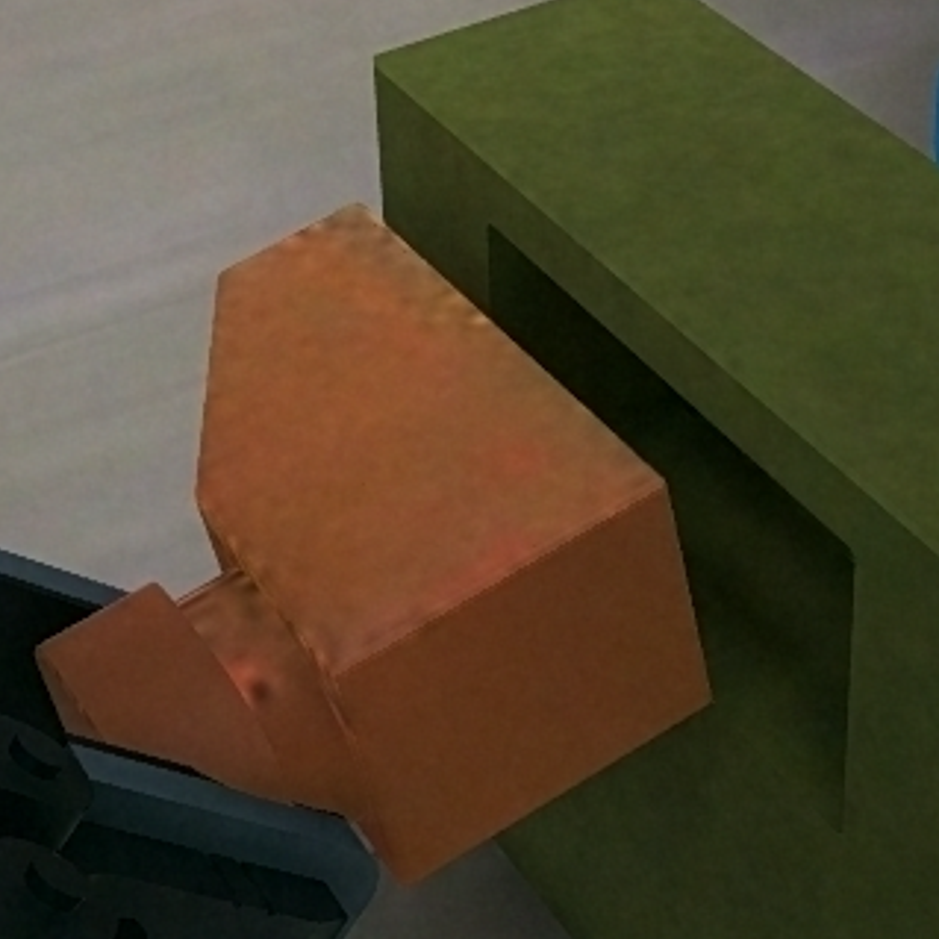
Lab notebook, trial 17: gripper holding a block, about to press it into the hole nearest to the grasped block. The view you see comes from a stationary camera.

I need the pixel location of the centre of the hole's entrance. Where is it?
(653, 510)
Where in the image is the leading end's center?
(528, 435)
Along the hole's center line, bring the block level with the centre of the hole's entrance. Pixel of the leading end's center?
(567, 420)
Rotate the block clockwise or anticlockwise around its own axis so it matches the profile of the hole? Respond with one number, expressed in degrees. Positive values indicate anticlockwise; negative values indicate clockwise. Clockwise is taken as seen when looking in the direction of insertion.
0
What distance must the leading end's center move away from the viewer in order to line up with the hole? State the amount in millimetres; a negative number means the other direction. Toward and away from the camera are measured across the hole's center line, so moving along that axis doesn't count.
-11.5
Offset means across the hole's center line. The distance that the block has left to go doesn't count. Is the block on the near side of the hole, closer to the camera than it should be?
No
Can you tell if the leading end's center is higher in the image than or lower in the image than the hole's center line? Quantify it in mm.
higher, 11.8 mm
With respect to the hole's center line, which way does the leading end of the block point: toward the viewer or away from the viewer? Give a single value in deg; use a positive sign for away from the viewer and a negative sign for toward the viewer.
-6
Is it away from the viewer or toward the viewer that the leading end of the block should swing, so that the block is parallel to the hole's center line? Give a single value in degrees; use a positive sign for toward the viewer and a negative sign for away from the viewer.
-6
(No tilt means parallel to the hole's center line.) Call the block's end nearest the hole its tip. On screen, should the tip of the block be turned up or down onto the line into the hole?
down
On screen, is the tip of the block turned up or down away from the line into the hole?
up
